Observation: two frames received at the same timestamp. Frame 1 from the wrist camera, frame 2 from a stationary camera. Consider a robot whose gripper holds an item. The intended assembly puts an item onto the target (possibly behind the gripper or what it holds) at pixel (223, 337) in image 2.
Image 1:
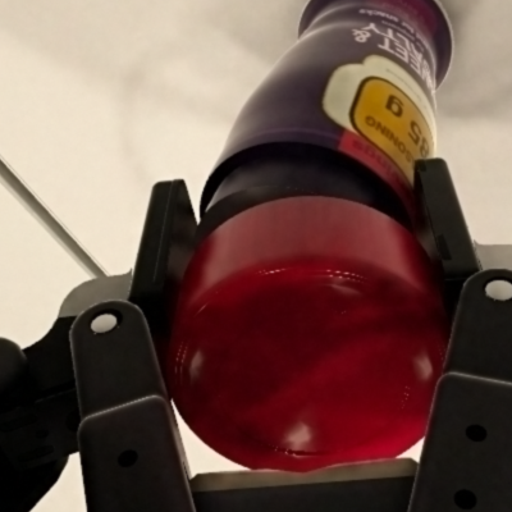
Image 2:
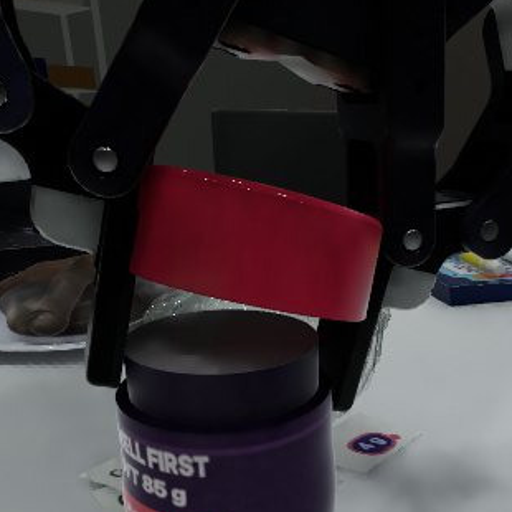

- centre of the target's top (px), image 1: (290, 269)
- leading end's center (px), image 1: (310, 309)
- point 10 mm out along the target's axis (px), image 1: (277, 303)
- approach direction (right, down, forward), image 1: [0.23, -0.62, 0.75]
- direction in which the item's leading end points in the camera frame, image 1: [-0.01, -0.50, 0.86]
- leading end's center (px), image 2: (250, 294)
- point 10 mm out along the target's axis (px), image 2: (220, 292)
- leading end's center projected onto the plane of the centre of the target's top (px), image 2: (252, 336)
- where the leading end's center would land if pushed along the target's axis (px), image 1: (320, 276)
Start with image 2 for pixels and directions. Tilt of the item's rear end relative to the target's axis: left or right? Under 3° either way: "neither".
right
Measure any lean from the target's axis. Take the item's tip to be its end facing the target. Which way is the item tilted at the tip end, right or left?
Left
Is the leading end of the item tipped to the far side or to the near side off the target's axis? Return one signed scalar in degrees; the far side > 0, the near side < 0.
-10.4
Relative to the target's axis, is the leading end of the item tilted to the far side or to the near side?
near side
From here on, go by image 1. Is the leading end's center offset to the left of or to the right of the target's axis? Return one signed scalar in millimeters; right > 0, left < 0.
6.3
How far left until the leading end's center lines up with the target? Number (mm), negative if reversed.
6.3
